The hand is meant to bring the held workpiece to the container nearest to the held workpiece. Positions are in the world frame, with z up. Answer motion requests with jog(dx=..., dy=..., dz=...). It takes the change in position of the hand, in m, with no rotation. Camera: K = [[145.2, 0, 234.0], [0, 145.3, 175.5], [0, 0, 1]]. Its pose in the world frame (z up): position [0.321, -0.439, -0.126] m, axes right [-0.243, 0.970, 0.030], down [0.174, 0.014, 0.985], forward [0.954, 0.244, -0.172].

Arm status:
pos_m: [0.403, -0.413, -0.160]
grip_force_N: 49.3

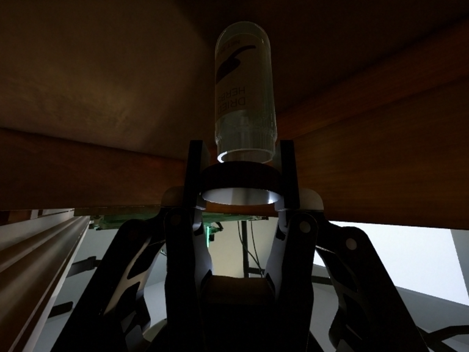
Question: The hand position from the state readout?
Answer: [0.403, -0.413, -0.160]
